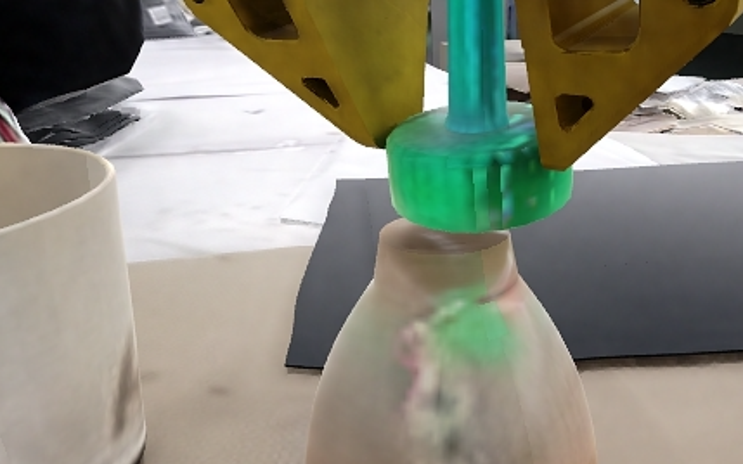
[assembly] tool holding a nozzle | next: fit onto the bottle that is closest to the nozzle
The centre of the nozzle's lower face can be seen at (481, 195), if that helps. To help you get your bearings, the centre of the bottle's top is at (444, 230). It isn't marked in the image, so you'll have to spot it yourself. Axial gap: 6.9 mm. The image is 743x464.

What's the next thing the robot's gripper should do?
Swing the nozzle's top 4 degrees right and 6 degrees to the far side, pivoting on its lower end. Shift the nozzle 6.7 mm left. Then slide it straight on.
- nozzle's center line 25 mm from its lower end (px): (472, 45)
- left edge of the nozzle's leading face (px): (392, 201)
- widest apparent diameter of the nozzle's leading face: 180 px
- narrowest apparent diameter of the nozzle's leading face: 72 px
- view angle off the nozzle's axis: 67 degrees
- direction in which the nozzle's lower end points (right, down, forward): [0.08, 0.81, 0.58]
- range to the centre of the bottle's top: 12.4 cm
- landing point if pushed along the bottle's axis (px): (481, 232)
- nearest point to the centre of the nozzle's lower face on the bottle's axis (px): (443, 194)
